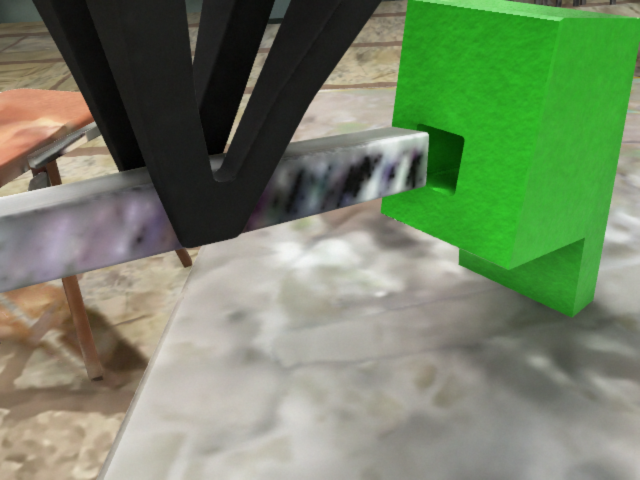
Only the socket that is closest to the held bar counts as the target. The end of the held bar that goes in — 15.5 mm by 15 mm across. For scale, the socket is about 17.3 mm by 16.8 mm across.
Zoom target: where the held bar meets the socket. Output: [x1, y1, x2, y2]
[200, 20, 470, 290]
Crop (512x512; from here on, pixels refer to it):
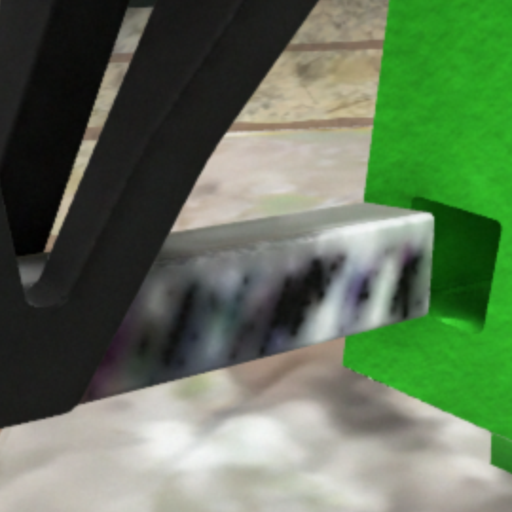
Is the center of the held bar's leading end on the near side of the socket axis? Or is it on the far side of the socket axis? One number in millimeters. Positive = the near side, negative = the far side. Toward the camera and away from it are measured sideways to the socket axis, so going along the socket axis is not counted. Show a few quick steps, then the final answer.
Leading end at [397, 257], socket at [447, 265]
Gap along the axis ≈ 4.7 mm
Pushed straight in, it lands at [417, 253]
Its miss has a component of 26.9 px to the far side
Scale that way ≈ 5.22 px/mm
Offset = 26.9 / 5.22 = 5.2 mm
So: -5.2
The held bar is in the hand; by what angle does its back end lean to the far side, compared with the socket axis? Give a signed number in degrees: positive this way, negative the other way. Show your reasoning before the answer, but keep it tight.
If it were straight, the held bar would be seen about 41° from end-on
It's seen about 42° from end-on
Its back end leans 42 - 41 = 1° to the far side, so its leading end points to the near side
So: 1
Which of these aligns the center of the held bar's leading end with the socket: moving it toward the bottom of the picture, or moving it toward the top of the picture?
Down
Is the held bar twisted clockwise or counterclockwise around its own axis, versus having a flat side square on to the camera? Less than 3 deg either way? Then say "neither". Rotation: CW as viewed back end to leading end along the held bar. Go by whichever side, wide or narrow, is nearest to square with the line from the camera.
Clockwise
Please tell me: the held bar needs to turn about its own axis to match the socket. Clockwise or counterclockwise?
Clockwise
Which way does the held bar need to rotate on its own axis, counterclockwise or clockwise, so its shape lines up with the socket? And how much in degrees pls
Clockwise, 7 deg
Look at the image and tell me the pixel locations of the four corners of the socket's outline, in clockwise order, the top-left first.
[412, 194], [503, 221], [482, 337], [396, 304]
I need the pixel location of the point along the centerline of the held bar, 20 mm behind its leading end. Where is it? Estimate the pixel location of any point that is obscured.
[302, 278]
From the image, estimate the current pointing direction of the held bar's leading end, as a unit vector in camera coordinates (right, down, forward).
[0.74, -0.22, 0.63]
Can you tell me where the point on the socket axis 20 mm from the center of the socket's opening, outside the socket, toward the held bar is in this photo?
[355, 284]
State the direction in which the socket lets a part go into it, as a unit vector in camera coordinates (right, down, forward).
[0.74, -0.21, 0.63]
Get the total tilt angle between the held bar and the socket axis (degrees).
1 deg
